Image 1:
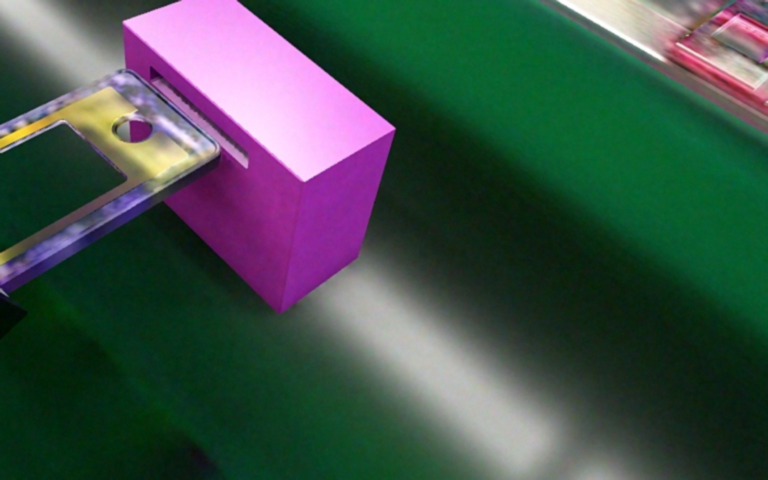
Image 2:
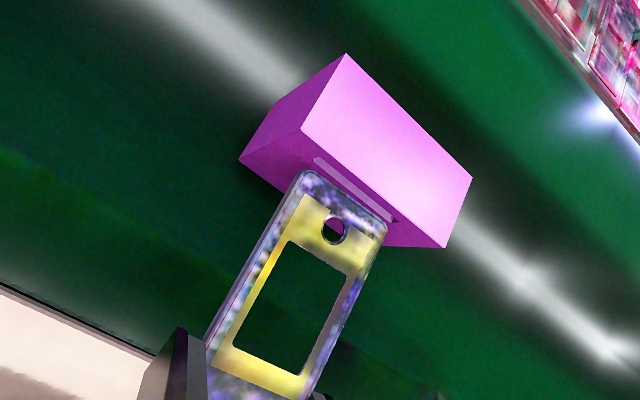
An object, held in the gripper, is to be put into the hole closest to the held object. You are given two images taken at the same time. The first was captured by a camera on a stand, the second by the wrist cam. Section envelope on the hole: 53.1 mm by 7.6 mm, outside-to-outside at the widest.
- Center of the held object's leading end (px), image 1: [176, 111]
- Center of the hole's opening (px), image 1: [197, 116]
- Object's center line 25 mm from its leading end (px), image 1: [113, 145]
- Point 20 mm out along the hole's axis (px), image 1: [148, 139]
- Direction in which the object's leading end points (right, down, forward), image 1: [0.66, -0.53, 0.54]
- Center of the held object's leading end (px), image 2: [348, 196]
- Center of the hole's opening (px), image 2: [357, 192]
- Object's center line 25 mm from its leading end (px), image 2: [323, 245]
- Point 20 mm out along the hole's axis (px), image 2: [338, 228]
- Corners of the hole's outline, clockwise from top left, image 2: [310, 159], [319, 156], [400, 222], [390, 222]
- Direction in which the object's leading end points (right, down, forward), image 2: [0.45, -0.85, 0.28]
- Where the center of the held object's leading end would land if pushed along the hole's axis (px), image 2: [353, 186]
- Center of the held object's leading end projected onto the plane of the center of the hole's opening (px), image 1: [190, 105]
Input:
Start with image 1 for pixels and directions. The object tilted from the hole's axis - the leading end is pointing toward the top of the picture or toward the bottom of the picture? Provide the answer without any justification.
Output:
Up
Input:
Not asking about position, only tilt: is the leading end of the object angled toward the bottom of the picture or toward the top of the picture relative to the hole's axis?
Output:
Up
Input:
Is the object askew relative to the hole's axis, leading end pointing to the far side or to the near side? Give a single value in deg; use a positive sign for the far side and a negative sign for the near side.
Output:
-1
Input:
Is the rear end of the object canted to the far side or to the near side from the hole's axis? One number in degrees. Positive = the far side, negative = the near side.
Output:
1
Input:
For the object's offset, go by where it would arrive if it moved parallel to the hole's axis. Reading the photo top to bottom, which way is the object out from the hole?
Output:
Toward the top
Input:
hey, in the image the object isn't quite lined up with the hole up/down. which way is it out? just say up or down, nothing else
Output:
up
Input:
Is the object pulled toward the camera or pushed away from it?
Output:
pushed
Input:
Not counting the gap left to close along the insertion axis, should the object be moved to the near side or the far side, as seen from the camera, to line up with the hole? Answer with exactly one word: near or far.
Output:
near
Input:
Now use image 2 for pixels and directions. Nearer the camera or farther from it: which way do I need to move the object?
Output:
Farther from it.
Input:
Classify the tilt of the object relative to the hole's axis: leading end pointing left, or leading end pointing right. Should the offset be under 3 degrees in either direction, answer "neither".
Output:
neither
